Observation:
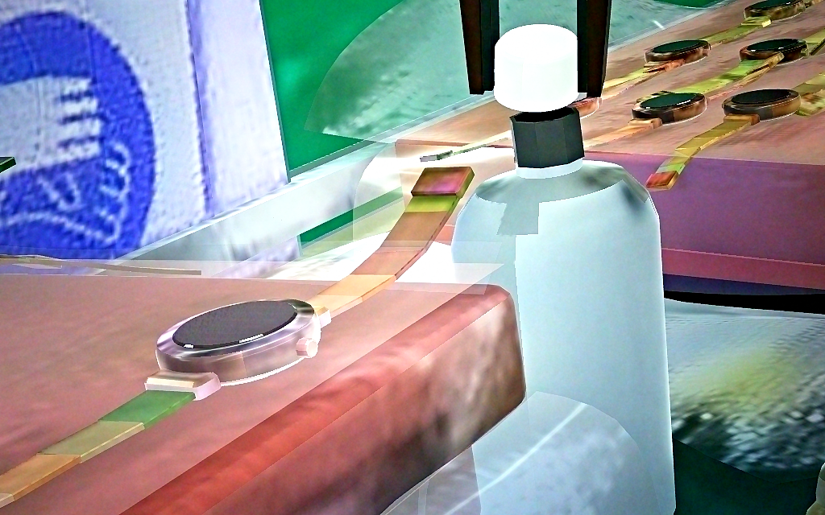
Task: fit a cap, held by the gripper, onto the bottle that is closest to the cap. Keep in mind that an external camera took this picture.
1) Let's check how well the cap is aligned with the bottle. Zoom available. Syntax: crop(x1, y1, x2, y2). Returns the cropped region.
crop(440, 10, 600, 170)
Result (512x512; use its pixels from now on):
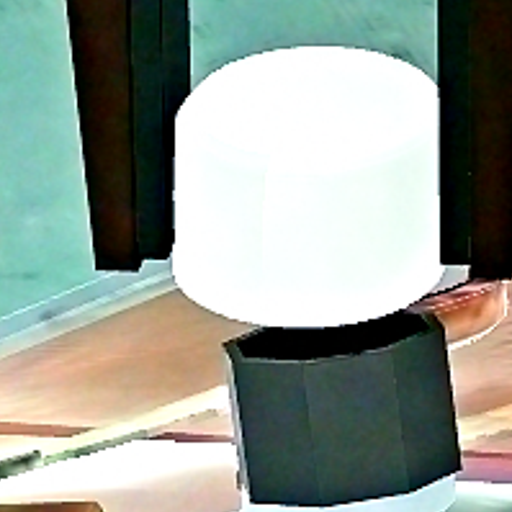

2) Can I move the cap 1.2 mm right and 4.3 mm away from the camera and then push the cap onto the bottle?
No. That move goes the wrong way. Tilt the cap's back end 6° left and 17° away from the camera, pivoting on its bottom. Move the cap 1.2 mm right and 4.3 mm toward the camera. Then guide it straight on.

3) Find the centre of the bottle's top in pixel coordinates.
(330, 335)

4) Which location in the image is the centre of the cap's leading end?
(308, 261)

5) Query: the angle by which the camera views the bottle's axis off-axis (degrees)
78

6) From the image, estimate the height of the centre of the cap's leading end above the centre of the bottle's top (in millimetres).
7.0

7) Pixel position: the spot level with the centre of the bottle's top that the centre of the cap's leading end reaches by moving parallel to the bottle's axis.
(317, 328)
